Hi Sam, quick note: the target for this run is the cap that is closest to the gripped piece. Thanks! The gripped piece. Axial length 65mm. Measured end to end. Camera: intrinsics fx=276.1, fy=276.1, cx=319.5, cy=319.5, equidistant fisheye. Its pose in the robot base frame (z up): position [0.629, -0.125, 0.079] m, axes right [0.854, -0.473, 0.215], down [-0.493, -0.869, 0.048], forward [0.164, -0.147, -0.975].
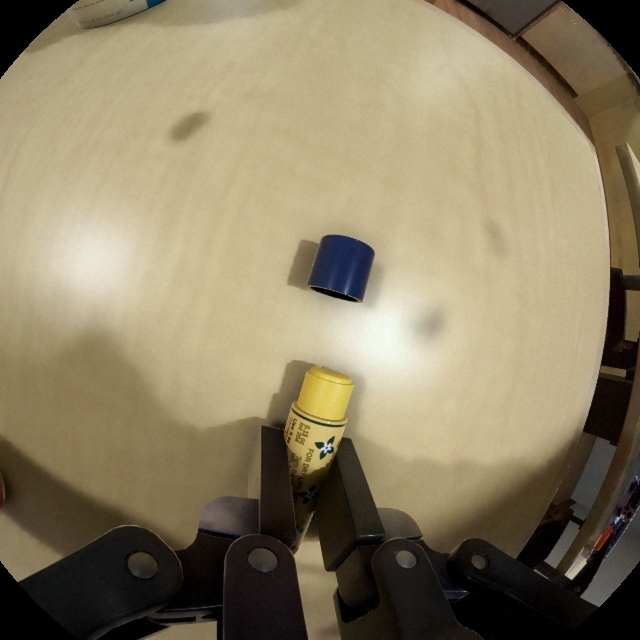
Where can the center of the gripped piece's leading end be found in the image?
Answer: (332, 372)
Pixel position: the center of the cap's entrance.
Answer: (334, 294)
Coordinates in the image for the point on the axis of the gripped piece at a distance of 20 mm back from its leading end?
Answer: (311, 437)
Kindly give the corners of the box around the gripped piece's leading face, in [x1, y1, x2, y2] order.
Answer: [308, 364, 355, 380]
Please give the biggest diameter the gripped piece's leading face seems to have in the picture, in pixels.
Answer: 49
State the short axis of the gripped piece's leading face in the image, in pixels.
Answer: 7
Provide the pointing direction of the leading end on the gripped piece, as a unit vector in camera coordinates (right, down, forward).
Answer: [0.28, -0.96, 0.03]
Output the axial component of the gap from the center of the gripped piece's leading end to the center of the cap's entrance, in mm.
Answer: 20.4
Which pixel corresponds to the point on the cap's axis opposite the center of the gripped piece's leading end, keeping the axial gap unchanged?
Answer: (312, 367)
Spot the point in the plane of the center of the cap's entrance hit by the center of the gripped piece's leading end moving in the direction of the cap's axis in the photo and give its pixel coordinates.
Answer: (353, 300)
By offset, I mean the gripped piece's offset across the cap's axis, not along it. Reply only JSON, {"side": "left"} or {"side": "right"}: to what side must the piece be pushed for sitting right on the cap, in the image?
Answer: {"side": "left"}
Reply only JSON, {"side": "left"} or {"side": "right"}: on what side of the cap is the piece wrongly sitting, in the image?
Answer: {"side": "right"}
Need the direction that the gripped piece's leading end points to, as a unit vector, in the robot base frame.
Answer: [0.72, 0.69, -0.02]
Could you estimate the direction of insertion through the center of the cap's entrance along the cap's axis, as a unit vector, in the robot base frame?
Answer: [0.72, 0.70, 0.00]
